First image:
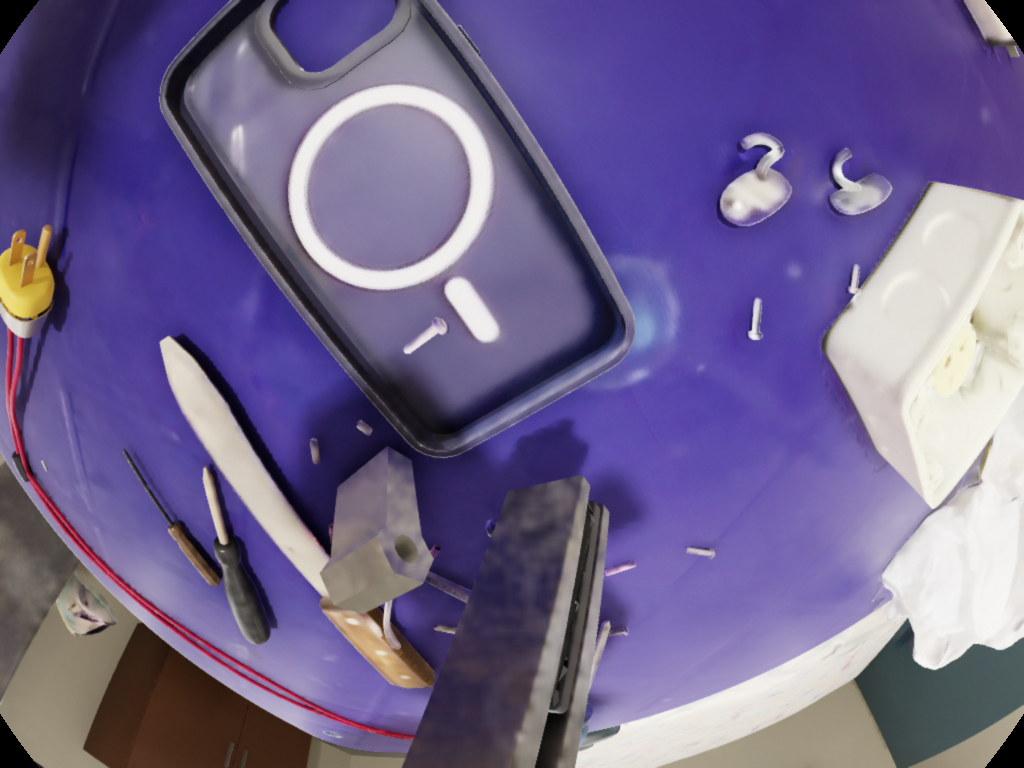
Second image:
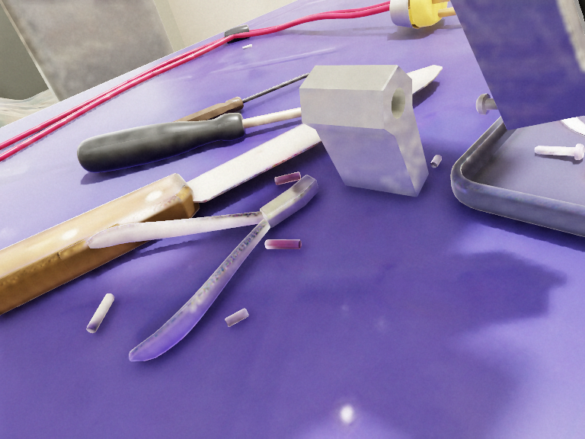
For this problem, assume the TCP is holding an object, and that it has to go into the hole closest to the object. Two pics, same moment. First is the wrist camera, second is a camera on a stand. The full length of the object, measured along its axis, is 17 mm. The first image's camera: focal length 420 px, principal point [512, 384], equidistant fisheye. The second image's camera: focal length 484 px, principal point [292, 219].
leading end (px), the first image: [489, 530]
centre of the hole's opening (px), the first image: [406, 548]
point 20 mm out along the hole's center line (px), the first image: [457, 517]
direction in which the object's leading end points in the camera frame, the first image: [-0.84, 0.44, 0.31]
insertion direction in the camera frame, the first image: [-0.77, 0.59, 0.25]
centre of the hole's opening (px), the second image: [398, 103]
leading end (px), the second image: [479, 104]
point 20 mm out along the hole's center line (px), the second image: [465, 106]
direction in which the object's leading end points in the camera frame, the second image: [-0.68, -0.16, 0.72]
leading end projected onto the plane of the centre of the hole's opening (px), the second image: [387, 100]
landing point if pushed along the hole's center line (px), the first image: [421, 569]
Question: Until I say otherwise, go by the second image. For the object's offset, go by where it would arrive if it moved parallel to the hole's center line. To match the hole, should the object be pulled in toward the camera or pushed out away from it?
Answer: Pushed out
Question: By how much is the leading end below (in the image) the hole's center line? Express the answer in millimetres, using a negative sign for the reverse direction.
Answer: -0.6
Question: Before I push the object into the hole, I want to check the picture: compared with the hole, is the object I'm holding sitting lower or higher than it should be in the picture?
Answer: higher
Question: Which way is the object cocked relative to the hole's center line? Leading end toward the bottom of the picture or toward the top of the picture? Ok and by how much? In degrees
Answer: 3° down
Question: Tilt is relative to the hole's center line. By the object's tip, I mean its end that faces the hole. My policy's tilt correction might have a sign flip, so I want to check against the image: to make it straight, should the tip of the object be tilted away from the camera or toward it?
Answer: The tip should be tilted toward the camera.
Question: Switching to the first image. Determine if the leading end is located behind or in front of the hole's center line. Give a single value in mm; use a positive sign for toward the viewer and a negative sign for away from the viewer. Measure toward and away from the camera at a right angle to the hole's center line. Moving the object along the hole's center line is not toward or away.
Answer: -0.6
